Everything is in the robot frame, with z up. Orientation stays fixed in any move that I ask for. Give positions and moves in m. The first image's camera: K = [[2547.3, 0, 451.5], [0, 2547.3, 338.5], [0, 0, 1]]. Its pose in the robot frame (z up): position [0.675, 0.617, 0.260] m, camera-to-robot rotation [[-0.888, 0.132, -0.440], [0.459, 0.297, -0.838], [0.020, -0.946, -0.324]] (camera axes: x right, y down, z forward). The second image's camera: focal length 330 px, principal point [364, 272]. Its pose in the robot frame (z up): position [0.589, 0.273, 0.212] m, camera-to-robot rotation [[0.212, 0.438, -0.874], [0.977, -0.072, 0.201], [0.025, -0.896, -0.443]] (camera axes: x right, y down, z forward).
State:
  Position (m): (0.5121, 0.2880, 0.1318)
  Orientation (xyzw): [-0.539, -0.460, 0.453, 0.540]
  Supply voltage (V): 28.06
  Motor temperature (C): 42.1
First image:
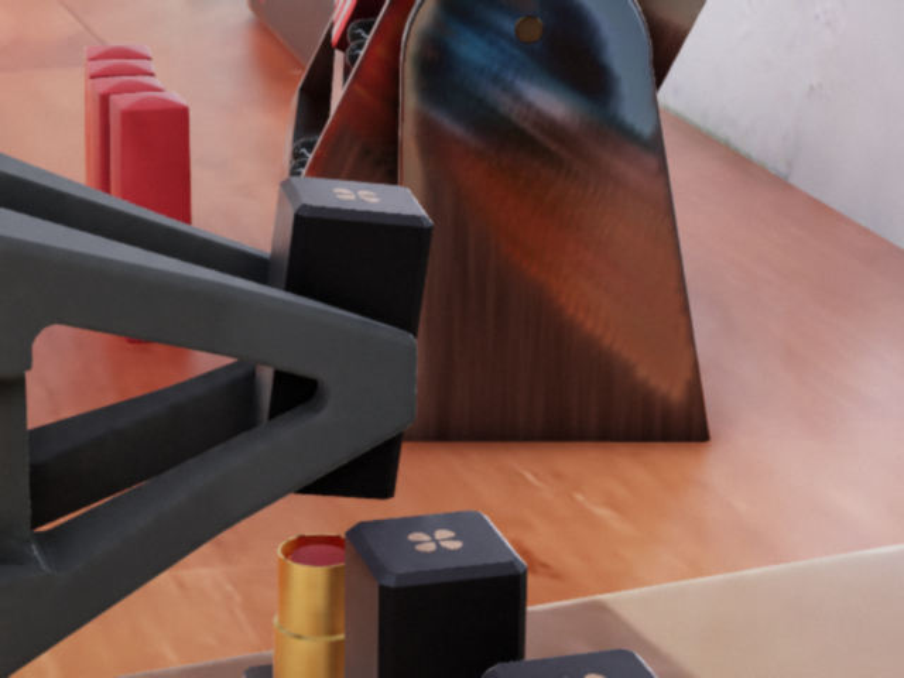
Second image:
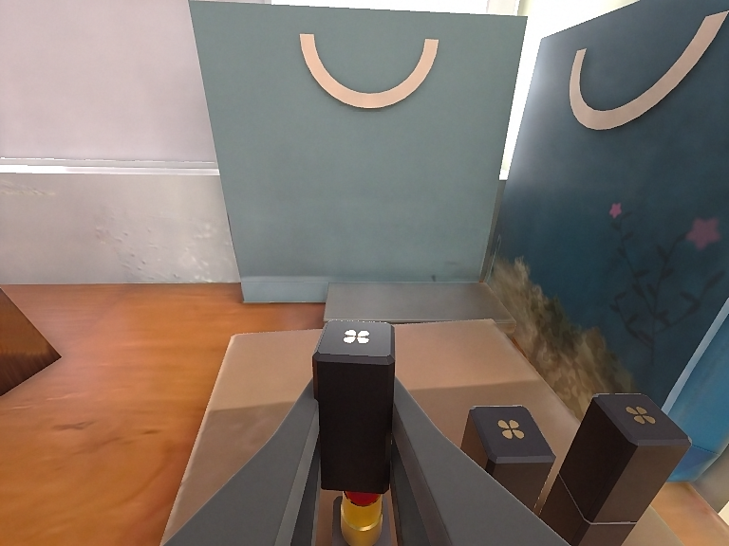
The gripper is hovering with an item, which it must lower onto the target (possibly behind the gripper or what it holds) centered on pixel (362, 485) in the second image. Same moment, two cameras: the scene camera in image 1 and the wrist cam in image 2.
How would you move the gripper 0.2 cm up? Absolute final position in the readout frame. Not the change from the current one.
(0.5121, 0.2880, 0.1338)

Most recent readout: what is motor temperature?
42.1 C

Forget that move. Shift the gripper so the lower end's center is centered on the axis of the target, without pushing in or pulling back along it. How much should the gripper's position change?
(0.0008, 0.0022, 0.0000)
